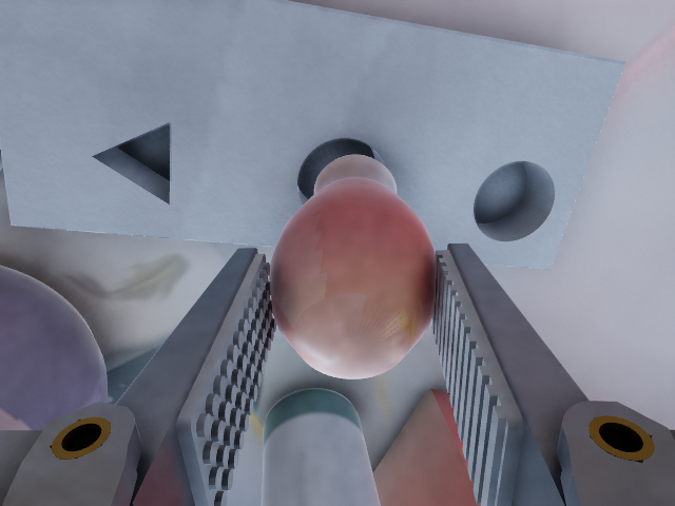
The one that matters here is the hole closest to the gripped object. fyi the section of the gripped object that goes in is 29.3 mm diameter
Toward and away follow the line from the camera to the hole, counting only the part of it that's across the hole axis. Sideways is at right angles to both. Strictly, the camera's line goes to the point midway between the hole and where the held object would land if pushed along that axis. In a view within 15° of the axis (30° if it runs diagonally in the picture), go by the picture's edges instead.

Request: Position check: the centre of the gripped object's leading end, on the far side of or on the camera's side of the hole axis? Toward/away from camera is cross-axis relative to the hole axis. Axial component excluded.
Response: far side
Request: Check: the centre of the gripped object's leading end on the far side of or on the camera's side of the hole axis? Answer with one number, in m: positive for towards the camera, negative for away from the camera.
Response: -0.0017
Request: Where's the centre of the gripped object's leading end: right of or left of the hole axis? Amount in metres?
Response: right, 0.0026 m
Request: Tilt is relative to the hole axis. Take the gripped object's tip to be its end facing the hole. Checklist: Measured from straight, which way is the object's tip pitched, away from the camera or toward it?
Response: The tip is pitched 4° toward the camera.
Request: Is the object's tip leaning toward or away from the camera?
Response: It's leaning toward the camera.
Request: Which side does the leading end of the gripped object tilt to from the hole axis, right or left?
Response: right
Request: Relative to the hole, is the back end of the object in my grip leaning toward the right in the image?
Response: No
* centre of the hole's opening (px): [343, 184]
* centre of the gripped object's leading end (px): [355, 190]
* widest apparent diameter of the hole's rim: 92 px
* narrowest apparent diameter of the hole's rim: 86 px
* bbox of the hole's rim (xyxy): [297, 138, 387, 226]
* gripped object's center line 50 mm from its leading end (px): [354, 279]
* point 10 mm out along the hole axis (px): [347, 192]
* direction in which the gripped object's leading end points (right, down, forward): [0.04, -0.57, 0.82]
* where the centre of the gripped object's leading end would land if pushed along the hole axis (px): [351, 184]
